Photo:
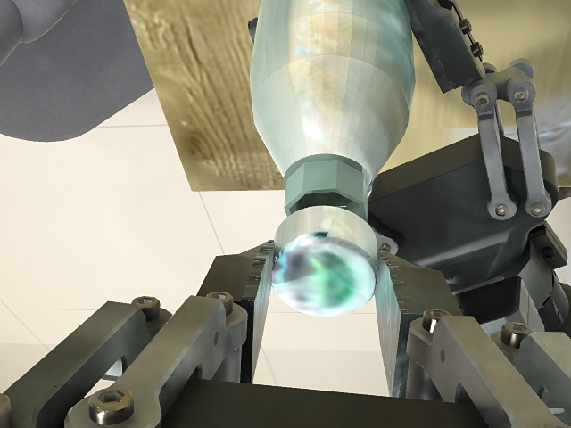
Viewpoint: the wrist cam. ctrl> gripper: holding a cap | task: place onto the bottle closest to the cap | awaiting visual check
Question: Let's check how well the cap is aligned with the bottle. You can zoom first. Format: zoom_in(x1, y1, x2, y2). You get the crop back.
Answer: zoom_in(220, 130, 420, 330)
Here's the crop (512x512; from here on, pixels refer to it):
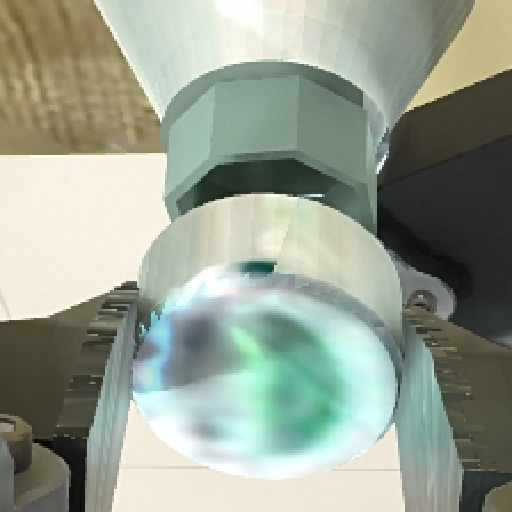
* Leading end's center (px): (268, 297)
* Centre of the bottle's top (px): (270, 218)
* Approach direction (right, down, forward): [0.08, -0.78, 0.62]
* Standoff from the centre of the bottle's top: 10 mm
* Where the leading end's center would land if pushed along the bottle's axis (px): (272, 229)

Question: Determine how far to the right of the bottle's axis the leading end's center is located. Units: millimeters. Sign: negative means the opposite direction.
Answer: 0

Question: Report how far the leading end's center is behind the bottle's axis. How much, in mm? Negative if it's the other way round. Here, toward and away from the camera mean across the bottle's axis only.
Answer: +2

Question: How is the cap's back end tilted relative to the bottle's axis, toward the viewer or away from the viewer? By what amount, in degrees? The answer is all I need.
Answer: 13° toward
